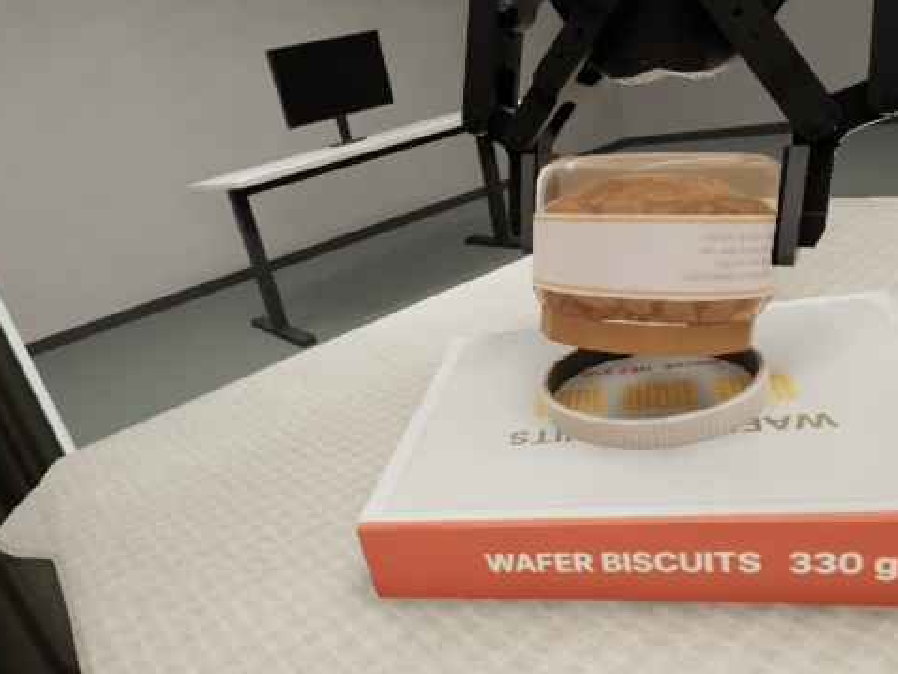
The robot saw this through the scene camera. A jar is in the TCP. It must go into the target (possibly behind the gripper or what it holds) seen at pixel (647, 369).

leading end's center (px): (642, 335)
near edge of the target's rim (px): (653, 419)
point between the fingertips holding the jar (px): (650, 268)
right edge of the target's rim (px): (758, 358)
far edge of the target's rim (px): (643, 332)
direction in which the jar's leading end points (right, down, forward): [0.00, 0.97, 0.24]
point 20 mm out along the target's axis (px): (642, 321)
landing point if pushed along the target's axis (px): (646, 369)
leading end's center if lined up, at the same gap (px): (643, 336)
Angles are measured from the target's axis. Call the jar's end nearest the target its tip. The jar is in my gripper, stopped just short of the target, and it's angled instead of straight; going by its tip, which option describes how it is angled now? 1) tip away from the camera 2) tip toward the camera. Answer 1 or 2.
2
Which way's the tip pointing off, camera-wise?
Toward the camera.
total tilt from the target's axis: 16°
